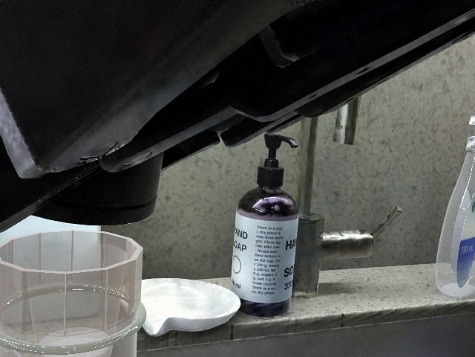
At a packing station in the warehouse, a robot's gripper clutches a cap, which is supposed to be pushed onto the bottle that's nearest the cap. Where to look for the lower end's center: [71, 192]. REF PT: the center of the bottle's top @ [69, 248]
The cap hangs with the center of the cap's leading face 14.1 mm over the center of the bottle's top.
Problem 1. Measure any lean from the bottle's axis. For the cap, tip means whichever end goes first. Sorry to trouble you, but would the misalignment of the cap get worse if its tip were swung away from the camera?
Yes
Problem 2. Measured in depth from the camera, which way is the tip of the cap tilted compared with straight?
Away from the camera
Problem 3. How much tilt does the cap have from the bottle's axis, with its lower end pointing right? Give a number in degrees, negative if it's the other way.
-9
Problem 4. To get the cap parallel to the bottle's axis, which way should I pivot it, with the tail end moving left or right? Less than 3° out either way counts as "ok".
Left
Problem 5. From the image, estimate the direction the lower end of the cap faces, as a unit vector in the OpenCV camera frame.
[-0.25, 0.94, 0.24]
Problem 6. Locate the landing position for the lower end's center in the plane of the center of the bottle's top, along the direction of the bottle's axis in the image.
[70, 248]
